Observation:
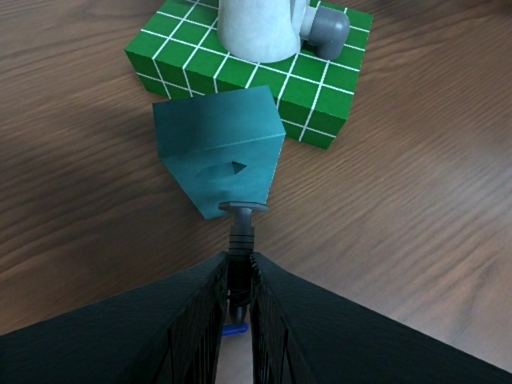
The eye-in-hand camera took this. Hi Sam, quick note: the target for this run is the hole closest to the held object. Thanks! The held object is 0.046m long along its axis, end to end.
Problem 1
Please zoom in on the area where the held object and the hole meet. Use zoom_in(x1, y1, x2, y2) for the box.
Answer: zoom_in(100, 124, 360, 384)
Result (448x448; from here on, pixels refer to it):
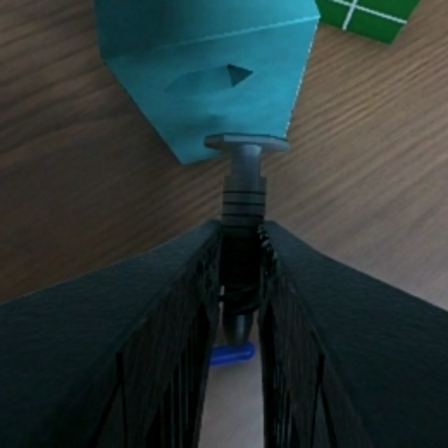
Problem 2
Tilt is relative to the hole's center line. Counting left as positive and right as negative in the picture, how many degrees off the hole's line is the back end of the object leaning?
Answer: 16°
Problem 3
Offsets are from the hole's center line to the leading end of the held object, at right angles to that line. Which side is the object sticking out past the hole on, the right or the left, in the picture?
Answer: right
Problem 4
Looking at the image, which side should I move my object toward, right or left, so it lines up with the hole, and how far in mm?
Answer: Left, 6 mm
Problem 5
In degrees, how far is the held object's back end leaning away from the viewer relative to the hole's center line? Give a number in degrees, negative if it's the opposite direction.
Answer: 5
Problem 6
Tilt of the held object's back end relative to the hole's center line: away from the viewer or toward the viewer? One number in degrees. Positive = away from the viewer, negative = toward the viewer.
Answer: 5
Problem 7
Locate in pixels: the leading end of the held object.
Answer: (247, 137)
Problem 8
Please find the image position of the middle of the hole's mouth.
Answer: (208, 81)
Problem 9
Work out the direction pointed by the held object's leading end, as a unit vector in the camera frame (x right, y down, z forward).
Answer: [0.03, -0.96, 0.27]
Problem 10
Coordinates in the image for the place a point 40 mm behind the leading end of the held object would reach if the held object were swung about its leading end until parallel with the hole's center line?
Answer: (290, 309)
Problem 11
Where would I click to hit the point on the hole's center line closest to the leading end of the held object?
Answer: (222, 143)
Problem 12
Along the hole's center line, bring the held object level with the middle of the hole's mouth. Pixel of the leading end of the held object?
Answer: (232, 77)
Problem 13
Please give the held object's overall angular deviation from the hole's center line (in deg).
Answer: 17°
